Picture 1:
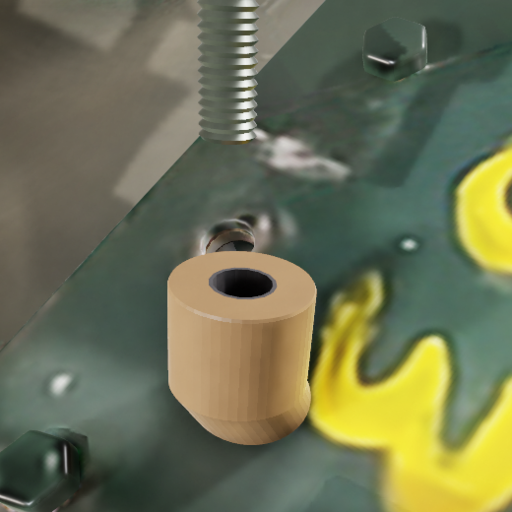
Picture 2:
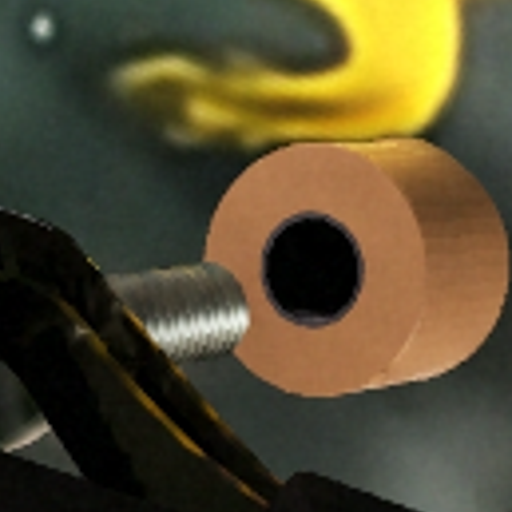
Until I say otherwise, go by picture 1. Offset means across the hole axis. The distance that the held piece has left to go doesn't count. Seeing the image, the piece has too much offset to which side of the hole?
The left
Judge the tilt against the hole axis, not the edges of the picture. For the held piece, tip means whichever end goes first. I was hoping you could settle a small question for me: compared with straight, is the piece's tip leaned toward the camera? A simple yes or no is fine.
Yes
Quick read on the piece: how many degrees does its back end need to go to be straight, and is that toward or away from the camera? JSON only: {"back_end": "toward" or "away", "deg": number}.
{"back_end": "toward", "deg": 5}
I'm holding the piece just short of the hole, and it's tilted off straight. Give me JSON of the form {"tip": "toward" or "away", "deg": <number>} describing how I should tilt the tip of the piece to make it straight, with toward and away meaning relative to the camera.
{"tip": "away", "deg": 5}
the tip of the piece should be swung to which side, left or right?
left
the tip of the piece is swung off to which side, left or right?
right
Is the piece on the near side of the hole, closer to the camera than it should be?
Yes
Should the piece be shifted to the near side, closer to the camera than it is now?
No
